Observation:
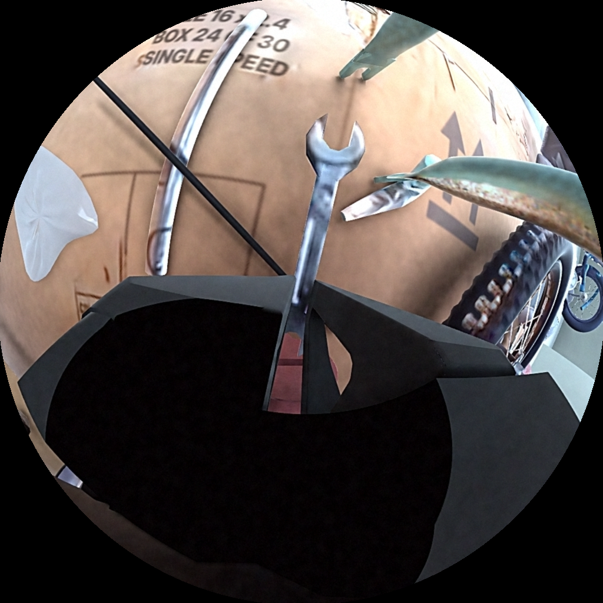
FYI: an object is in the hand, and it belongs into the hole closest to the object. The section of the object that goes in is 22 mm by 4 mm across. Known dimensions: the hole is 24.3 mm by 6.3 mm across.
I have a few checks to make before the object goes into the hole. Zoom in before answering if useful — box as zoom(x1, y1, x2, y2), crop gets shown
zoom(200, 210, 410, 420)
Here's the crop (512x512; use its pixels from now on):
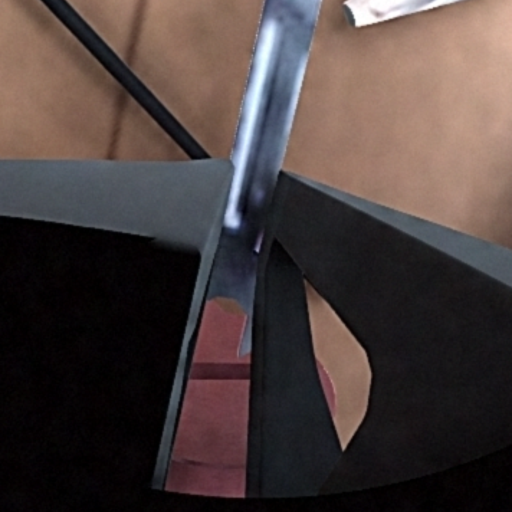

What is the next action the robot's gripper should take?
Swing the object's tail end 5.5° away from the camera, pivoting on its leading end. Turn it 12.8° counterclockwise, as seen from its tail end. Move the object 3.4 mm away from the camera. Then guide it straight in.
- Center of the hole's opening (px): (210, 371)
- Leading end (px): (213, 351)
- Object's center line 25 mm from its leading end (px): (236, 249)
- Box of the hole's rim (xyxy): [155, 361, 265, 379]
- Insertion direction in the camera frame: [-0.19, 0.93, 0.32]
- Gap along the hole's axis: 7.8 mm
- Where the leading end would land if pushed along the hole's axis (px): (207, 379)
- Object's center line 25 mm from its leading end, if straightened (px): (234, 243)
